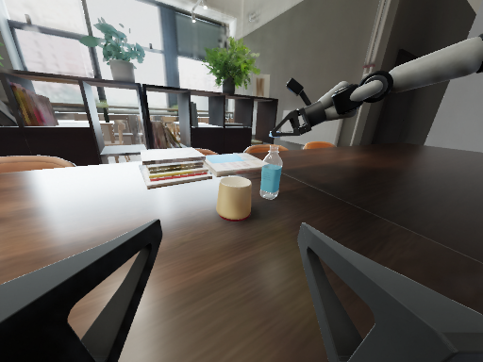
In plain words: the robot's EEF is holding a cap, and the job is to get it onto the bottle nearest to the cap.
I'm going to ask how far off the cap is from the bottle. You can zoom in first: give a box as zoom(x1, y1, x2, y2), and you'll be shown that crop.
zoom(230, 110, 330, 210)
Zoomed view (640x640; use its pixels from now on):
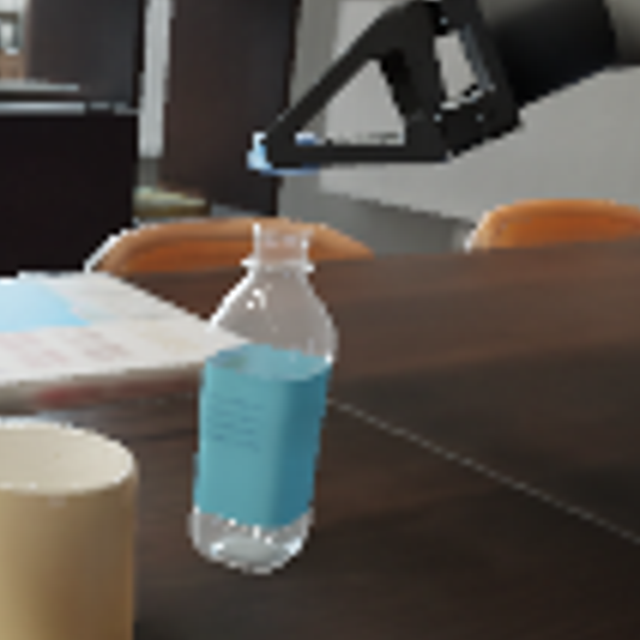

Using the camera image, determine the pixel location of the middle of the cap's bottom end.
(284, 169)

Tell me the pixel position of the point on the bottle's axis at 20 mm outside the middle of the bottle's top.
(286, 186)

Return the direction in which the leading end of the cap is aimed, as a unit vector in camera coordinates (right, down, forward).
[-0.04, 0.94, 0.34]

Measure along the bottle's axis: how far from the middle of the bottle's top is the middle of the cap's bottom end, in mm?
Hard to tell at this size: probably 0 to 34 mm. A closer look would help.

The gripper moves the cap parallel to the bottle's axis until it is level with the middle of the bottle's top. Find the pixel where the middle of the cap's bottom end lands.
(277, 227)
